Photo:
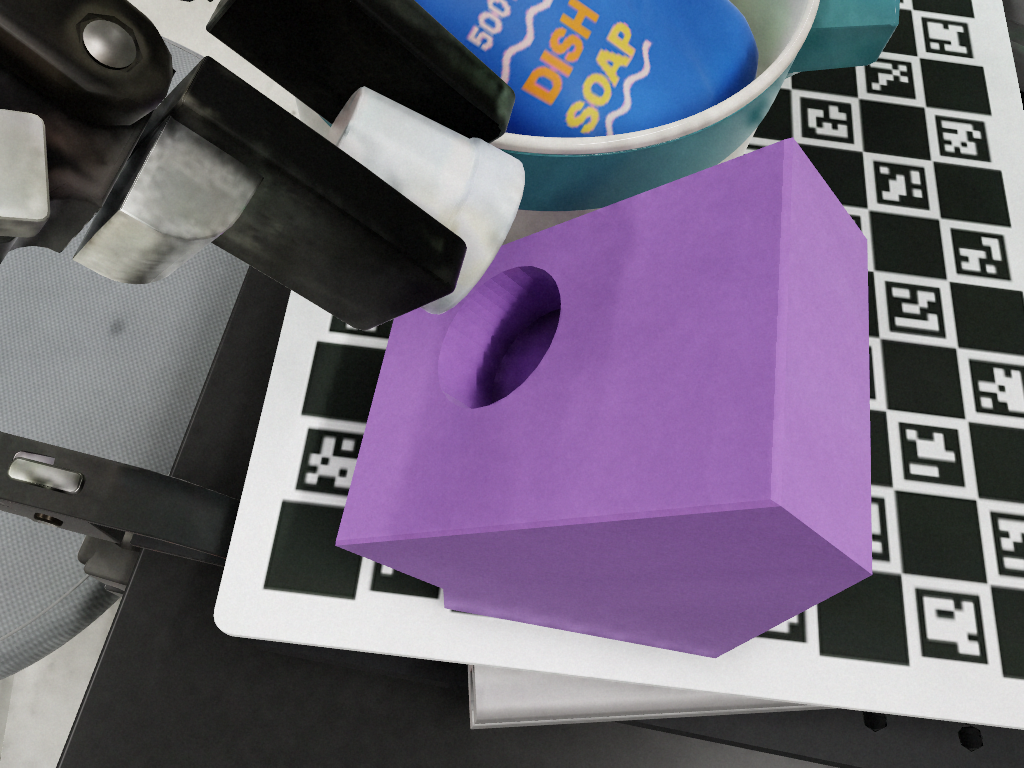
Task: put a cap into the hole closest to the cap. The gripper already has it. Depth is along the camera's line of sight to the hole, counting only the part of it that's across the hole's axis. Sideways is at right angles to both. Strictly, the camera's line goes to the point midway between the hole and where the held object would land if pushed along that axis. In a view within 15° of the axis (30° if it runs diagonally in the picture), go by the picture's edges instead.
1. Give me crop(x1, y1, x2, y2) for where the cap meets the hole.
crop(290, 0, 860, 570)
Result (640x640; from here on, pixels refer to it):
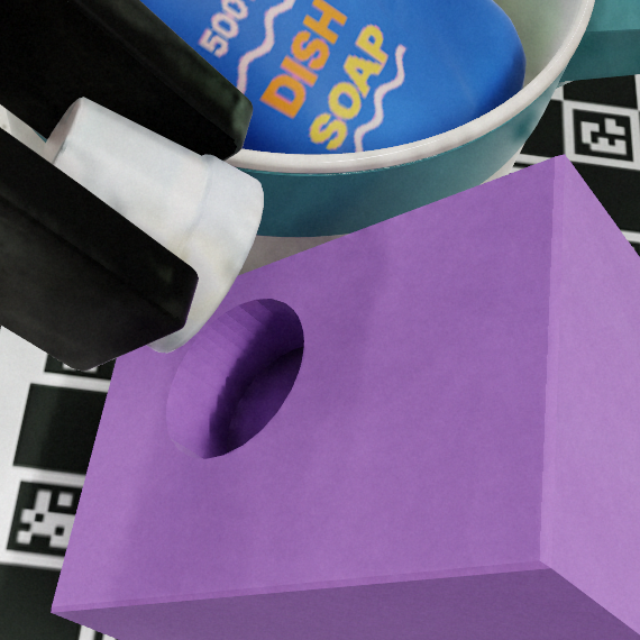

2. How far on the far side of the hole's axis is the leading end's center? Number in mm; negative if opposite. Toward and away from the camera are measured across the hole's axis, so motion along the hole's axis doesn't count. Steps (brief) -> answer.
Leading end at (208, 267), hole at (231, 376)
Gap along the axis ≈ 21.4 mm
Pushed straight in, it lands at (311, 349)
Its miss has a component of 47.5 px to the near side
Scale that way ≈ 4.22 px/mm
Offset = 47.5 / 4.22 = 11.3 mm
Final answer: -11.3

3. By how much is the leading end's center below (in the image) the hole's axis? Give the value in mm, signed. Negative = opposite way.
-10.1

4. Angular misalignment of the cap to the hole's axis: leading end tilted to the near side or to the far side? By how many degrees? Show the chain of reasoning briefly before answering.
If it were straight, the cap would be seen about 58° from end-on
It's seen about 73° from end-on
Its back end leans 73 - 58 = 15° to the far side, so its leading end points to the near side
Final answer: 15 degrees to the near side

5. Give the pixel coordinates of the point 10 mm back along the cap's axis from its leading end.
(141, 227)

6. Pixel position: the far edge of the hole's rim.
(192, 344)

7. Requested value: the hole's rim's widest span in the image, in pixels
182

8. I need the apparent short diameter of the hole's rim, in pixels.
108

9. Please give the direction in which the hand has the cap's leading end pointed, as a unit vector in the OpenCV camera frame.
[0.81, 0.43, 0.40]

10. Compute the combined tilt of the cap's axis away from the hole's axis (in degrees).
16
